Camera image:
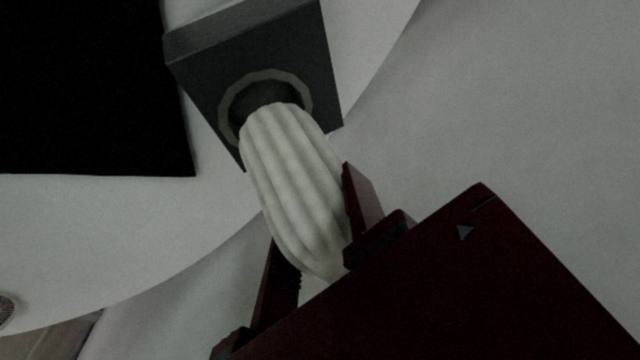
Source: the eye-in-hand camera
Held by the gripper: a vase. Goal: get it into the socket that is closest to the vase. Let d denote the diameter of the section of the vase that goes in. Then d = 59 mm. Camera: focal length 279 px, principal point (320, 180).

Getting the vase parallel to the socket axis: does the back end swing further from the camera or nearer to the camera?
nearer

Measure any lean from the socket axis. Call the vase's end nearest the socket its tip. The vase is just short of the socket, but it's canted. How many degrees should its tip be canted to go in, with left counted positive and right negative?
-2°

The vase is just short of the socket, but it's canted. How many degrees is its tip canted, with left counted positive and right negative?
+2°

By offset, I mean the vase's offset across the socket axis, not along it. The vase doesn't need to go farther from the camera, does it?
No, it doesn't.

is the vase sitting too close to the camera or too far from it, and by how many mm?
too far from the camera, 4.7 mm
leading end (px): (271, 126)
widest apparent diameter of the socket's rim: 79 px
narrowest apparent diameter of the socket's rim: 66 px
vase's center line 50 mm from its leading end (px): (298, 177)
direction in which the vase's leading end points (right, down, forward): [-0.45, -0.76, 0.46]
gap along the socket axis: 6.9 mm
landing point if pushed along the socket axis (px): (268, 121)
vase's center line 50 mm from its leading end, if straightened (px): (293, 171)
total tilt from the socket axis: 10 degrees
